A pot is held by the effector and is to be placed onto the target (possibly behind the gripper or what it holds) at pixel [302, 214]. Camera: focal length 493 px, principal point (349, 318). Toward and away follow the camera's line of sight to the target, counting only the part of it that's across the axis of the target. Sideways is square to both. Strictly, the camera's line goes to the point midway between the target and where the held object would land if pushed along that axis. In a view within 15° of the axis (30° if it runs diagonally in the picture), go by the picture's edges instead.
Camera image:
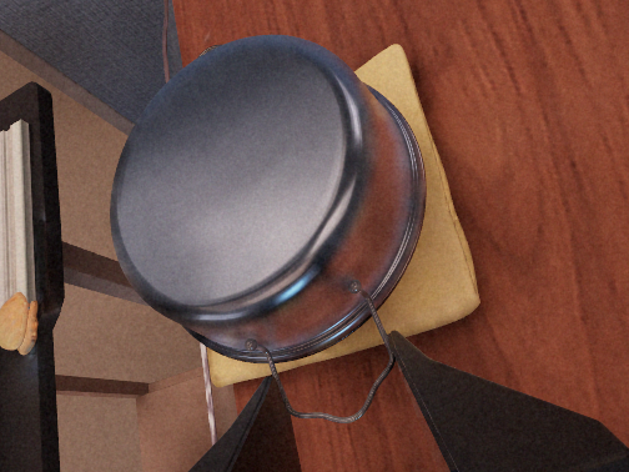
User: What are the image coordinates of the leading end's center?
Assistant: (278, 213)

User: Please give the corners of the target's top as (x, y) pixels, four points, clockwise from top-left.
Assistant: (176, 152), (399, 41), (478, 300), (207, 384)

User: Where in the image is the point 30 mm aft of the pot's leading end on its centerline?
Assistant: (224, 170)

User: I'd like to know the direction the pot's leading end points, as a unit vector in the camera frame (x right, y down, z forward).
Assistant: [0.37, 0.20, 0.91]

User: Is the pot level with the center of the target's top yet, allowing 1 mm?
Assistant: No

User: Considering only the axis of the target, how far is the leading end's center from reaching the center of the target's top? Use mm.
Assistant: 20 mm

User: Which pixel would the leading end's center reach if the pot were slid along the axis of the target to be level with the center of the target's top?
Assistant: (305, 233)

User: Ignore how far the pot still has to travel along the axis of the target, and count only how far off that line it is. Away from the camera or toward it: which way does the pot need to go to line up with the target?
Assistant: away

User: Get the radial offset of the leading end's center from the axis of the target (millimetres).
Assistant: 8 mm

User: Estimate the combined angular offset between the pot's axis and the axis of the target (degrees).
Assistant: 1°
